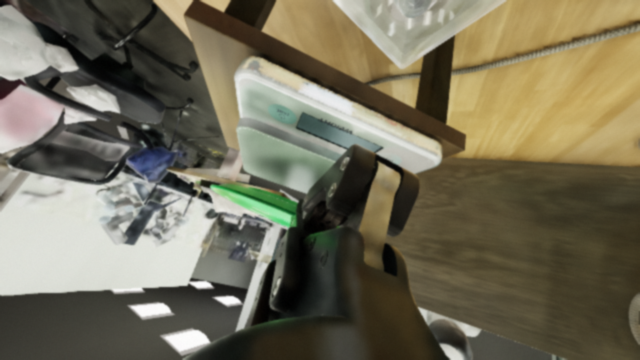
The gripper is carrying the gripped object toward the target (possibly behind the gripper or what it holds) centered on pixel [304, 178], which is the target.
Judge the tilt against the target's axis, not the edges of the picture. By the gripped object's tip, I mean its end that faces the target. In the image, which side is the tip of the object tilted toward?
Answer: Right

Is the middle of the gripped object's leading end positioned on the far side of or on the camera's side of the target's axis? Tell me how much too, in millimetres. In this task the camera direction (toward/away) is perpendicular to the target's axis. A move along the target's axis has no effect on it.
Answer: Hard to tell from this view: probably between 4.0 mm to the camera's side and 14.0 mm to the far side. I'd look again from closer, or from another side.

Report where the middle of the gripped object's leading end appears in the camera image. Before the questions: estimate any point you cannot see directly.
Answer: [293, 210]

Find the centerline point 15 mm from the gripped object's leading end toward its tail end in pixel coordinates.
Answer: [288, 222]

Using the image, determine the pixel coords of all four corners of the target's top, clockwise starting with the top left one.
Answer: [233, 122], [400, 188], [338, 205], [243, 172]

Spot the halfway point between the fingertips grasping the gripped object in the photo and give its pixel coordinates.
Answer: [306, 212]

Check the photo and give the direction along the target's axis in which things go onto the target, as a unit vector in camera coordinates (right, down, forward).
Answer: [0.27, -0.92, 0.30]

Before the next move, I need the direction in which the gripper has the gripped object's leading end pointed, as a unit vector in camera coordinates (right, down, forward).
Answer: [0.37, -0.88, 0.31]

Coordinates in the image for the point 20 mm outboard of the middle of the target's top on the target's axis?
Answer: [299, 194]

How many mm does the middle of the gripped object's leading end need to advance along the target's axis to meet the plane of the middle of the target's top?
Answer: 39.0 mm

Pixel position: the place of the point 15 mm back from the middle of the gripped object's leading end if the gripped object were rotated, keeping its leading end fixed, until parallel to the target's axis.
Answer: [289, 222]

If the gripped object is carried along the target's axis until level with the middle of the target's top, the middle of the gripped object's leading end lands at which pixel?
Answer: [303, 179]
